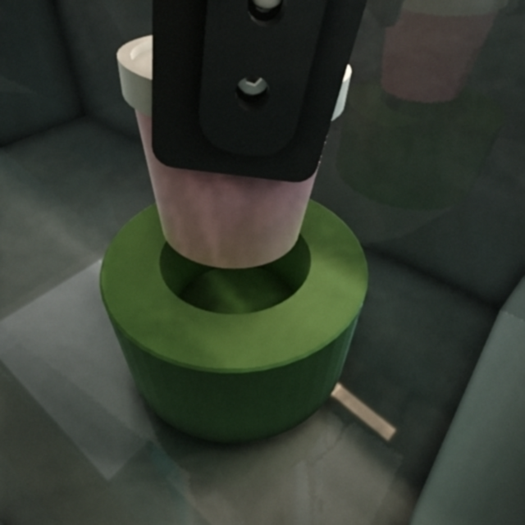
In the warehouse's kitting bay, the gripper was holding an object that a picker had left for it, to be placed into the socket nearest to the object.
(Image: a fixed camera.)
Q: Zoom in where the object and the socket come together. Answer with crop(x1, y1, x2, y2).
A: crop(90, 130, 390, 430)
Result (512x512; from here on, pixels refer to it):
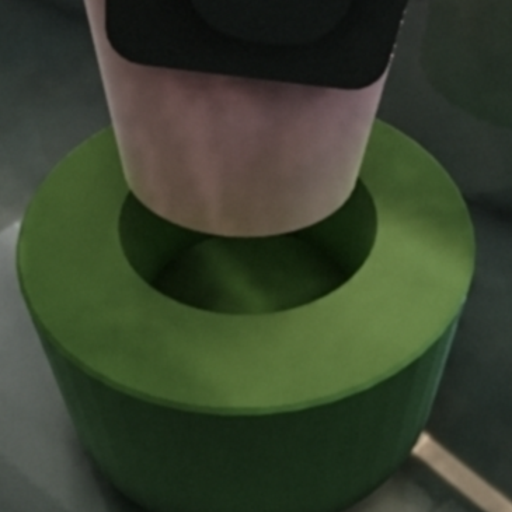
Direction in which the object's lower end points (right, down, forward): [-0.08, 0.76, 0.65]
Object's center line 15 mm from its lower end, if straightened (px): (239,94)

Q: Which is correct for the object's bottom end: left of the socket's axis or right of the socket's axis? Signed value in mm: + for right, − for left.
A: -1.0

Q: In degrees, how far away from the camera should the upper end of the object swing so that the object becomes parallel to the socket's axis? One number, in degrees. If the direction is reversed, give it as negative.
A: -3
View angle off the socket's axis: 47°

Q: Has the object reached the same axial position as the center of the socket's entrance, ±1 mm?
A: No
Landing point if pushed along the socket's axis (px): (243,197)
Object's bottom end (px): (242,160)
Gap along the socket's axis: 9.5 mm

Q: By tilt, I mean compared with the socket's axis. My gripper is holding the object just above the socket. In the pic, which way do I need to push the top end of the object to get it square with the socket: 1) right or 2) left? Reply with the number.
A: 2

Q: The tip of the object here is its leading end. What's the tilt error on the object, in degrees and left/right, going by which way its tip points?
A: 3° left
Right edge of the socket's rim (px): (376,209)
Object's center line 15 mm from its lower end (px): (244,91)
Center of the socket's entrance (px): (249,213)
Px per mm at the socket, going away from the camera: 3.5

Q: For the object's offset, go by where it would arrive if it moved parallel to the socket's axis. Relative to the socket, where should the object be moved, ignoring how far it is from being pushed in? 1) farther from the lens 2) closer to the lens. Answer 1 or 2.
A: 2

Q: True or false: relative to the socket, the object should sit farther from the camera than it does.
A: False
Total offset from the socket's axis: 4.8 mm
